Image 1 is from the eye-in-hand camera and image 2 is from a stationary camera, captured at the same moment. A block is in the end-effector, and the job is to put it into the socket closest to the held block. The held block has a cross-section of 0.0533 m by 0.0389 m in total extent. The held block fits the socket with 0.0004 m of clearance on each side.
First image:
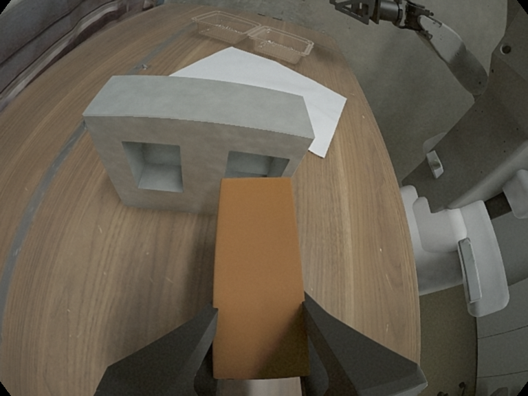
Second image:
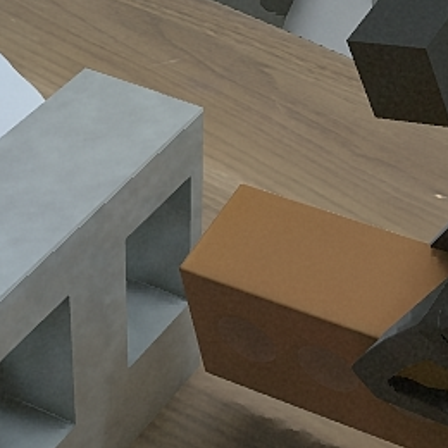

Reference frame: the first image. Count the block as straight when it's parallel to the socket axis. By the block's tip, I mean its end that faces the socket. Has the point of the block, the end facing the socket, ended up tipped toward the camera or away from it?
Away from it
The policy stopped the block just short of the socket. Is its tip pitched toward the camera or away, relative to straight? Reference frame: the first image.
Its tip is pitched away from the camera.
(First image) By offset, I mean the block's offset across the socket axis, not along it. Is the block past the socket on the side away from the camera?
No
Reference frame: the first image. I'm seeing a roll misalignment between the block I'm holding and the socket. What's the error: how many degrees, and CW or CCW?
14° CCW
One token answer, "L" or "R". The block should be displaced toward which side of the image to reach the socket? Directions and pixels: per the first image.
L
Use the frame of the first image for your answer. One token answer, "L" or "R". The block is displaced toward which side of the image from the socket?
R
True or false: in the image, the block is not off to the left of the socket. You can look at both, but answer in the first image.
True
